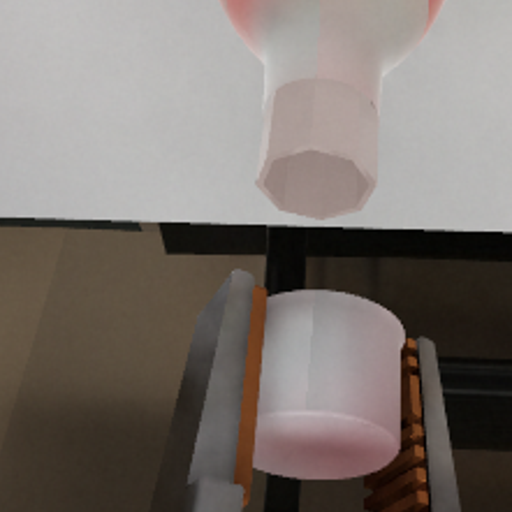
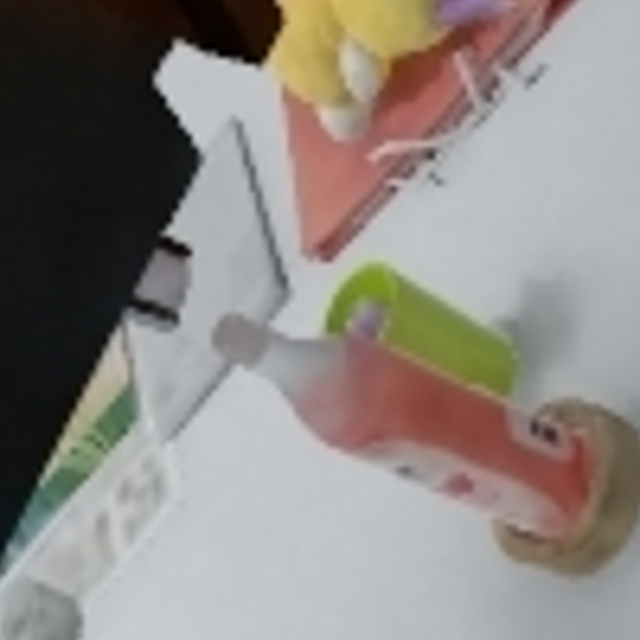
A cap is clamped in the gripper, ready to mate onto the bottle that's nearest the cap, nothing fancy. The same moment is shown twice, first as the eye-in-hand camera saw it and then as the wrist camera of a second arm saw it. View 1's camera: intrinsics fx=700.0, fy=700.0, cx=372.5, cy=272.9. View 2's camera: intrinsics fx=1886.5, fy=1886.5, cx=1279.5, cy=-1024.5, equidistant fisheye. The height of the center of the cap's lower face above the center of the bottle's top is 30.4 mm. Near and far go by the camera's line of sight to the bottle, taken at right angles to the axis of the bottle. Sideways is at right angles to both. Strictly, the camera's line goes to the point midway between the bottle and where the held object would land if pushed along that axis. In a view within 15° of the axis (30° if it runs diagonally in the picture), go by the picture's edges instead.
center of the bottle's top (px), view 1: [316, 185]
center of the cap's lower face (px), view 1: [321, 337]
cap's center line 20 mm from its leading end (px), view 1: [313, 438]
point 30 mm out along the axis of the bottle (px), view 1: [305, 317]
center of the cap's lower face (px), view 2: [175, 289]
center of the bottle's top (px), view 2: [223, 330]
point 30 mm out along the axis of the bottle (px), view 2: [169, 302]
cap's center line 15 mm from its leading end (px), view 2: [147, 276]
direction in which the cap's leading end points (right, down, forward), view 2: [0.62, 0.65, 0.44]
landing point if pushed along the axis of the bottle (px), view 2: [230, 318]
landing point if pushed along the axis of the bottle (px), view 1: [329, 206]
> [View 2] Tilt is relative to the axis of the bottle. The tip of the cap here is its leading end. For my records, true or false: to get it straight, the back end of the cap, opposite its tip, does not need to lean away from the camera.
True
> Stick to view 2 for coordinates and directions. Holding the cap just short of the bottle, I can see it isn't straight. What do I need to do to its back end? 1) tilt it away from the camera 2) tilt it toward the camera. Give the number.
2
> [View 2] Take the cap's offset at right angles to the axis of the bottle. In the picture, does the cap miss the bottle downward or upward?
It misses upward in the picture.
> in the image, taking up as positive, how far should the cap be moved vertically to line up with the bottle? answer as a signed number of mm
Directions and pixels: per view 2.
-7 mm
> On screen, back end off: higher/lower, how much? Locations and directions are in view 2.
Lower, 4.0°
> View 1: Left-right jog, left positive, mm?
3 mm
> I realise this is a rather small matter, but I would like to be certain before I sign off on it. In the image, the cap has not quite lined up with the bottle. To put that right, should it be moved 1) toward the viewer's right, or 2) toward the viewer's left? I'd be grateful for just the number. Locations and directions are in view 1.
2
